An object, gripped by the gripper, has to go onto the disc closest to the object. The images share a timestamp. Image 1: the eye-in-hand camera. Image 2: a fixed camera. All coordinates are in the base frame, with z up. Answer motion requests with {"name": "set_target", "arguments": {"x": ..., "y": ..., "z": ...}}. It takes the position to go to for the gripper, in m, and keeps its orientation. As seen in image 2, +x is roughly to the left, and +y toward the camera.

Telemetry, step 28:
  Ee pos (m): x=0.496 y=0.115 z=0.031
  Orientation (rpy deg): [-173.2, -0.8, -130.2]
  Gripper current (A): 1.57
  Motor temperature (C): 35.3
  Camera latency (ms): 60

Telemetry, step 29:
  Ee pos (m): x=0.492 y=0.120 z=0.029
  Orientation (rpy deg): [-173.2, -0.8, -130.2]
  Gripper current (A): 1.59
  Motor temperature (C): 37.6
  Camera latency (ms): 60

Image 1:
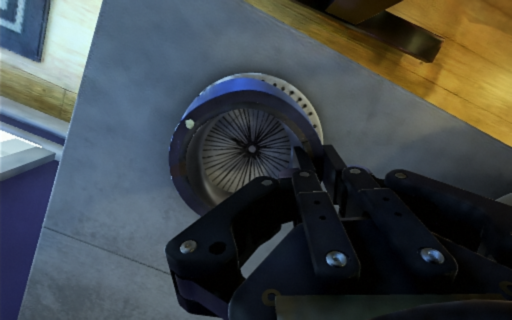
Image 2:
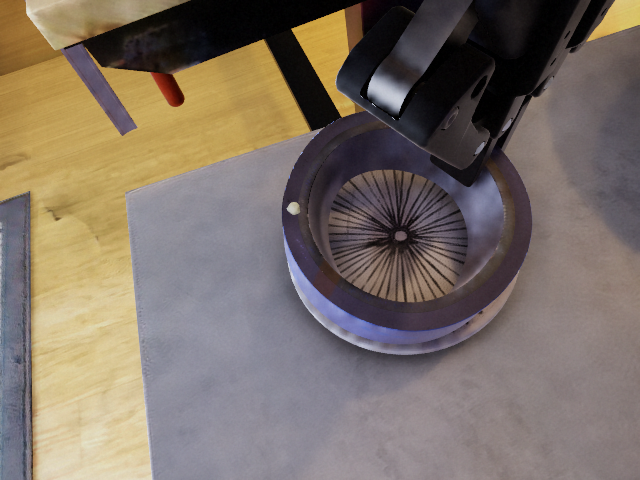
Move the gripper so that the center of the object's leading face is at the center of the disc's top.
{"name": "set_target", "arguments": {"x": 0.490, "y": 0.118, "z": 0.021}}
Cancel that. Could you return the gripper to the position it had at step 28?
{"name": "set_target", "arguments": {"x": 0.496, "y": 0.115, "z": 0.031}}
